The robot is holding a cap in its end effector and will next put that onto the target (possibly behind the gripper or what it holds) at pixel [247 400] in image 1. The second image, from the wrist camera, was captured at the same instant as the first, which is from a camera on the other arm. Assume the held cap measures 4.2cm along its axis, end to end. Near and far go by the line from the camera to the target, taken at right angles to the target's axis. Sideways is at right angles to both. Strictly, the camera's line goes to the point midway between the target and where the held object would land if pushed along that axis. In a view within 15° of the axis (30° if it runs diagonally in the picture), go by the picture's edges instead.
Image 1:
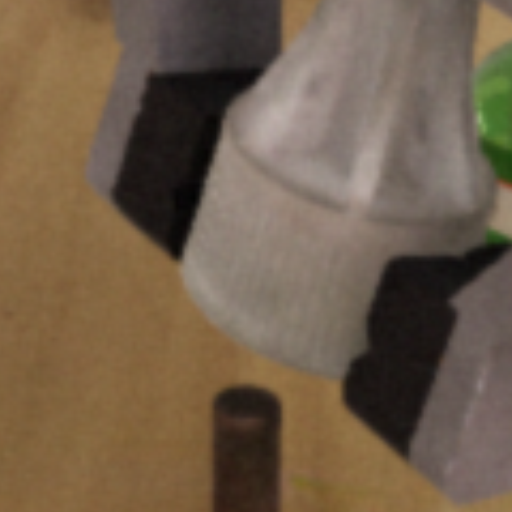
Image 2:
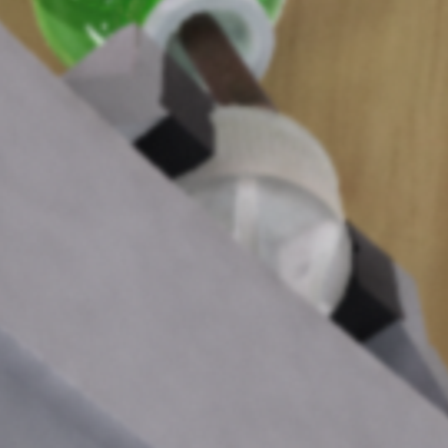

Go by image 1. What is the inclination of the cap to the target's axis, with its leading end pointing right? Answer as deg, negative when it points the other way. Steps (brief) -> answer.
Leading end at x=319, y=299
30 mm back along its center line: x=395, y=32
If it were straight, that would be at x=324, y=17
The difference has a component of 71.0 px right
At about 10.37 px/mm, that's 71.0 / 10.37 = 6.8 mm
Its back end leans asin(6.8 / 30) = 13° that way, so its leading end points left
=> -13
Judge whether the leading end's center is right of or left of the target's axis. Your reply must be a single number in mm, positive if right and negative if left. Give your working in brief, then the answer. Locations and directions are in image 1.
Leading end at x=319, y=299, target at x=247, y=400
Gap along the axis ≈ 8.8 mm
Pushed straight on, it lands at x=318, y=379
Its miss has a component of 71.3 px right
Scale that way ≈ 10.0 px/mm
Offset = 71.3 / 10.0 = 7.1 mm
=> 7.1
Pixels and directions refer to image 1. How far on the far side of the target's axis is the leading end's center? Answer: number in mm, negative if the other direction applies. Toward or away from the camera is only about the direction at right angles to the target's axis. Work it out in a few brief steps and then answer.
Image 1: leading end at x=319, y=299, target at x=247, y=400
Image 2: leading end at x=229, y=198, target at x=260, y=129
Let g be the gap along the axis, d the offset away from image 1's camera, and s the offset to the right in image 1
s ≈ 7.1 mm
In image 1 it looks 9.9 mm out along the axis: 0.87 g + 0.49 d - 0.01 s = 9.9
In image 2 it looks -8.5 mm across the axis (right is positive): -0.47 d - 0.88 s = -8.5
Solving: g = 8.8 mm, d = 4.8 mm
=> 4.8
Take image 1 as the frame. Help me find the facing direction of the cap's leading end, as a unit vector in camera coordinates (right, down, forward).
[-0.23, 0.93, 0.30]
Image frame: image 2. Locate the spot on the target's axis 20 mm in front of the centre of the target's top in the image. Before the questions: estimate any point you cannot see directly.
x=310, y=206
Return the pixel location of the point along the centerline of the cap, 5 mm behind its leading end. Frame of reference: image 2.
x=232, y=218
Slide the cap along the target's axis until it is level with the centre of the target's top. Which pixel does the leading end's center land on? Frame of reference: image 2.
x=210, y=165
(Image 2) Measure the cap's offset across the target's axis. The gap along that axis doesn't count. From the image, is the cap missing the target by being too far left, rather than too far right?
Yes
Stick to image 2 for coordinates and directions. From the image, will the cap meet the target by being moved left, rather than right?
No
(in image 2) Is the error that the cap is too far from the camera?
Yes
